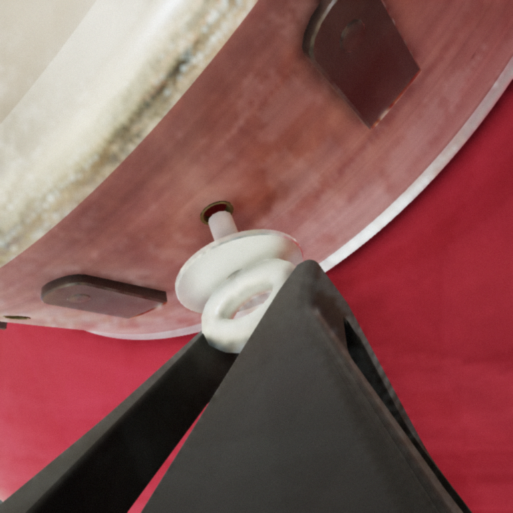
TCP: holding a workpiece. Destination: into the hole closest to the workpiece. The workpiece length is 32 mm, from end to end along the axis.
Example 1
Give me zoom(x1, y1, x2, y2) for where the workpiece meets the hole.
zoom(150, 160, 330, 340)
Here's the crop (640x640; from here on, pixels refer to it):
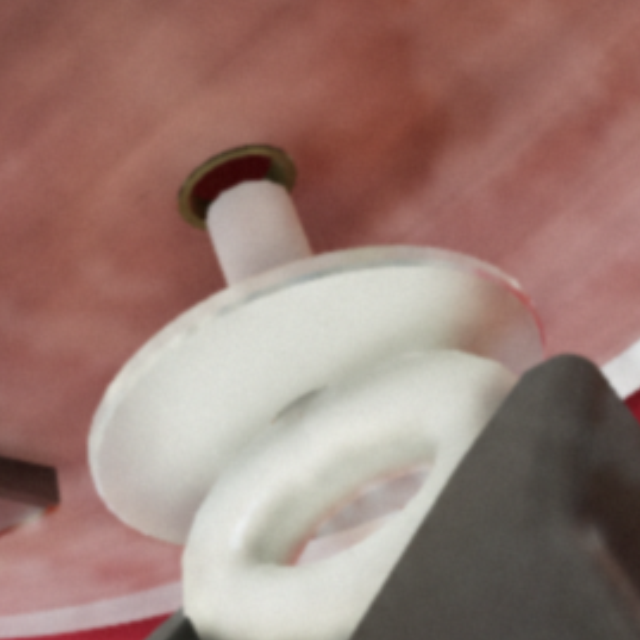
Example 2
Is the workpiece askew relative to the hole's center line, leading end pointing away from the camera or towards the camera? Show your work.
Leading end at (248, 211)
20 mm back along its center line: (343, 467)
If it were straight, that would be at (363, 476)
The difference has a component of 13.6 px towards the camera
At about 7.36 px/mm, that's 13.6 / 7.36 = 1.8 mm
Its tail end leans asin(1.8 / 20) = 5° that way, so its leading end points away from the camera
=> Away
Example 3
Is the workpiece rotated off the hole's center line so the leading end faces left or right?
Right
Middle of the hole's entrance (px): (238, 191)
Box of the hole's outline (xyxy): [191, 158, 284, 223]
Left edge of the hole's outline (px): (192, 211)
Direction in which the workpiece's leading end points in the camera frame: [-0.31, -0.77, 0.56]
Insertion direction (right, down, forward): [-0.37, -0.80, 0.48]
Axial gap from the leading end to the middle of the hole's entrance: 1.6 mm
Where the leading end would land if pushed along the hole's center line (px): (240, 191)
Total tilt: 6 degrees
